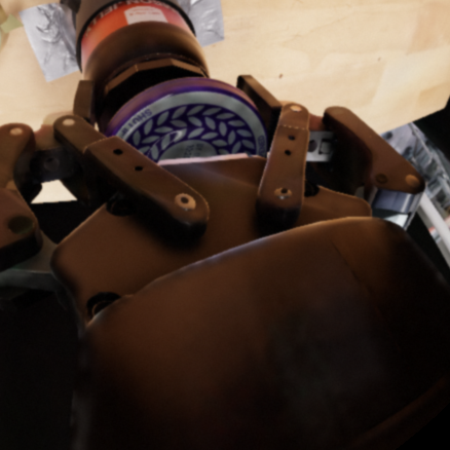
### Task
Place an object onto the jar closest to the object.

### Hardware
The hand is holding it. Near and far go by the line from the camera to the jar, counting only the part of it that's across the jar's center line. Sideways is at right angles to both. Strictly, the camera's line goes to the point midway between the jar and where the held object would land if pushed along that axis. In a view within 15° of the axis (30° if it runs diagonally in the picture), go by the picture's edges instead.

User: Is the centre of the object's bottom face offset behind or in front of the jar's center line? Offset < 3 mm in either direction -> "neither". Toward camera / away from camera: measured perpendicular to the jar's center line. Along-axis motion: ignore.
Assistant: in front
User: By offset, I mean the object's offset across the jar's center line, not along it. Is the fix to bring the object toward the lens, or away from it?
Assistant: Away from the lens, 6.3 mm.
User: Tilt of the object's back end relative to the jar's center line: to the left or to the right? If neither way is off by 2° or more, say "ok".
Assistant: ok
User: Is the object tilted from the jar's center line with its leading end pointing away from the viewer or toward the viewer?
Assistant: away
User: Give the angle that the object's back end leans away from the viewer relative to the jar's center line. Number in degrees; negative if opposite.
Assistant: -11
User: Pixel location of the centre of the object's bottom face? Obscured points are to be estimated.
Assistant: (184, 155)
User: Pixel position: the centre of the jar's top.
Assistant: (159, 120)
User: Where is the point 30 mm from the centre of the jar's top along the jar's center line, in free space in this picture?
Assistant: (174, 166)
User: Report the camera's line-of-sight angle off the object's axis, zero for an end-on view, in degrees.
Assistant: 38
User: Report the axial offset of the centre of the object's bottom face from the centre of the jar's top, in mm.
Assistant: 31.8
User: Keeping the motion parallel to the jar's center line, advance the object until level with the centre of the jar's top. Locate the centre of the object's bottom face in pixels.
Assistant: (167, 106)
